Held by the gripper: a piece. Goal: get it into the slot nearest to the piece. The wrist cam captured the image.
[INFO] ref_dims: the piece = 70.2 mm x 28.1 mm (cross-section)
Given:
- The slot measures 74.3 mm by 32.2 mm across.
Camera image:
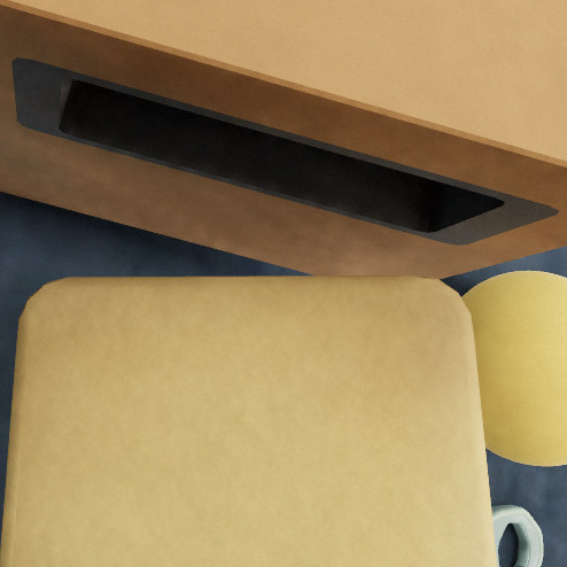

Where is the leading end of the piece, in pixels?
(242, 289)
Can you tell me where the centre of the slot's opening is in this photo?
(267, 164)
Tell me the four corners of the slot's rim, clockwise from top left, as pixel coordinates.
(61, 75), (511, 202), (429, 234), (58, 132)
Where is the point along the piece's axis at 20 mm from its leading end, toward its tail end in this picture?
(243, 413)
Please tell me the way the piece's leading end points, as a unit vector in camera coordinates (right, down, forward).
[0.01, -0.93, 0.36]
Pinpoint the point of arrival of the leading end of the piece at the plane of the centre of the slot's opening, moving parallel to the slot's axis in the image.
(269, 169)
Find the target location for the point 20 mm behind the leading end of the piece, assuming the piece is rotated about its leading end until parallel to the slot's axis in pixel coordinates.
(216, 410)
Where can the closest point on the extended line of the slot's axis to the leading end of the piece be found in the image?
(241, 286)
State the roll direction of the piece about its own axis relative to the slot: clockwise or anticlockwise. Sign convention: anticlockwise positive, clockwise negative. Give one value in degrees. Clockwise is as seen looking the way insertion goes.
13
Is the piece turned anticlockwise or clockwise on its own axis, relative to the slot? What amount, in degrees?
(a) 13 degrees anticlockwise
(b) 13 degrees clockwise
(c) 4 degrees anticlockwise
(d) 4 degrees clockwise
a
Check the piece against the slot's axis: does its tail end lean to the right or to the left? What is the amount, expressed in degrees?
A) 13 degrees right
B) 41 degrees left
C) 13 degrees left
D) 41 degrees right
A
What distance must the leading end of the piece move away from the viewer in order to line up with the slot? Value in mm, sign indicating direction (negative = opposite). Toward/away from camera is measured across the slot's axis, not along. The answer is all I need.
-3.0
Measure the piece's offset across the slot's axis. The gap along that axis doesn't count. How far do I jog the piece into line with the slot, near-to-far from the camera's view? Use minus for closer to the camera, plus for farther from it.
-3.0 mm
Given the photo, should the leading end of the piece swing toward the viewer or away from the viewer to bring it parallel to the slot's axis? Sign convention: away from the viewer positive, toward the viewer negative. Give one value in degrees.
-2
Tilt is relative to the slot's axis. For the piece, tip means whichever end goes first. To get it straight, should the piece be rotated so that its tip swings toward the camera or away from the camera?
Toward the camera
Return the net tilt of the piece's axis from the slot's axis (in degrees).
13
